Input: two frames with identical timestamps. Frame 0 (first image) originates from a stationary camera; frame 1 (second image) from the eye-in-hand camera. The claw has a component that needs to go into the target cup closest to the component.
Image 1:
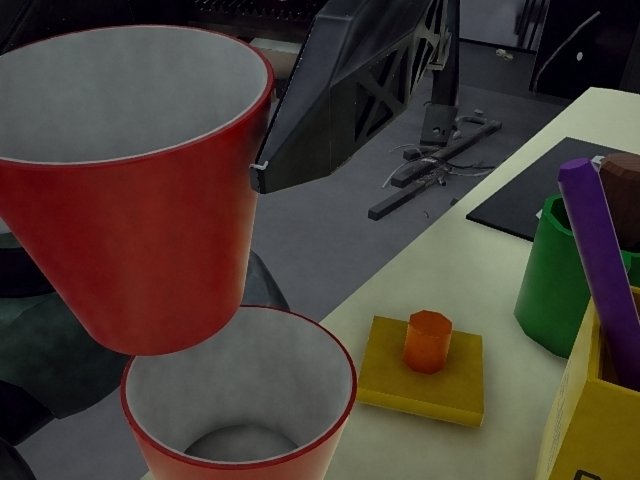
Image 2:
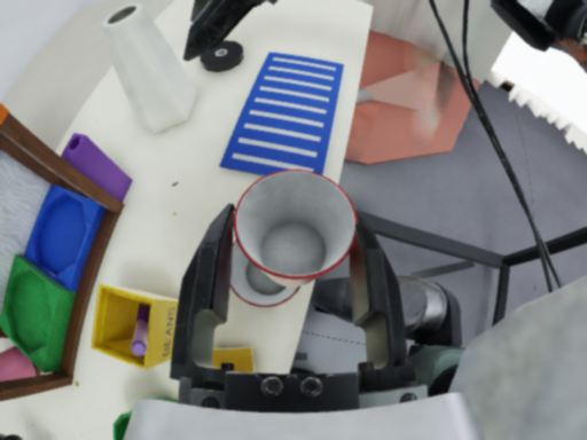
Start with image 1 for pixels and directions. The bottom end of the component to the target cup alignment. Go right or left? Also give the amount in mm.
right, 16.5 mm
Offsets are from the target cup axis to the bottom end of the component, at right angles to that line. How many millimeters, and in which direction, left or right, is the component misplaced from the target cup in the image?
16.5 mm, left
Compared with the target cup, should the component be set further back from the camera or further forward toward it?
Further forward
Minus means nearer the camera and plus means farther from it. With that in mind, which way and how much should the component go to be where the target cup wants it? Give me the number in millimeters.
-6.9 mm
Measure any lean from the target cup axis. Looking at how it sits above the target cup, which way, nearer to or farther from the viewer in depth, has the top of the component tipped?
Toward the viewer
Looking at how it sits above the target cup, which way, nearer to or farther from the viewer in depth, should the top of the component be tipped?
Away from the viewer
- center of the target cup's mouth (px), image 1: (241, 372)
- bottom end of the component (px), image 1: (164, 294)
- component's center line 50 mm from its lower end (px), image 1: (112, 81)
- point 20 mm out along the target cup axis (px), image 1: (241, 302)
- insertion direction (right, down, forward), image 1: [-0.07, 0.87, 0.49]
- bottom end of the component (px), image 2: (292, 258)
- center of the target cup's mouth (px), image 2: (265, 266)
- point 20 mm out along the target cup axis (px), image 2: (262, 261)
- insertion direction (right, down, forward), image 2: [-0.03, 0.30, 0.95]
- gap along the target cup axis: 18.5 mm
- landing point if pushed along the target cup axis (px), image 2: (291, 263)
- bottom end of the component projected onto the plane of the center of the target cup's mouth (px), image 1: (169, 358)
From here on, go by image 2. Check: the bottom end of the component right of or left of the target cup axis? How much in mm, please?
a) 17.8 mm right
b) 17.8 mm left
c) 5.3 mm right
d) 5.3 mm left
a
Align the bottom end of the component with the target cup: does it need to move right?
no
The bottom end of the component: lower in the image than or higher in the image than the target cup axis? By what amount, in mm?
higher, 2.2 mm
